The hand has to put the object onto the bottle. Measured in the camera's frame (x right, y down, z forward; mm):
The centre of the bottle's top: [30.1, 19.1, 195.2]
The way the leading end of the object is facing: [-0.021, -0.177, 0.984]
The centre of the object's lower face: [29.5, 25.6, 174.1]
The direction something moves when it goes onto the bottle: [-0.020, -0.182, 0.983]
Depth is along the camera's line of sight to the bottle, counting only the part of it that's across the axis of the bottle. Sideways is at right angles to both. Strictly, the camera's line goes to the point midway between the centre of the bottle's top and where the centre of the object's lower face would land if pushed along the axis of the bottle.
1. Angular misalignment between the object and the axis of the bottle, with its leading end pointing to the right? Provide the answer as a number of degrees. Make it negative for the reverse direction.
0
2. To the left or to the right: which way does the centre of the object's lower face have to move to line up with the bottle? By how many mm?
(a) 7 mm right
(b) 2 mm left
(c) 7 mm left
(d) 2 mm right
d
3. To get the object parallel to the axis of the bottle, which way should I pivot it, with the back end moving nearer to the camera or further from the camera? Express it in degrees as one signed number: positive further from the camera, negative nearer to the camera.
0
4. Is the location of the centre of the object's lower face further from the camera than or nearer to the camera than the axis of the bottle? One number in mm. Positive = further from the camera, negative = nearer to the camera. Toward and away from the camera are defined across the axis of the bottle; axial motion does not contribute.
2
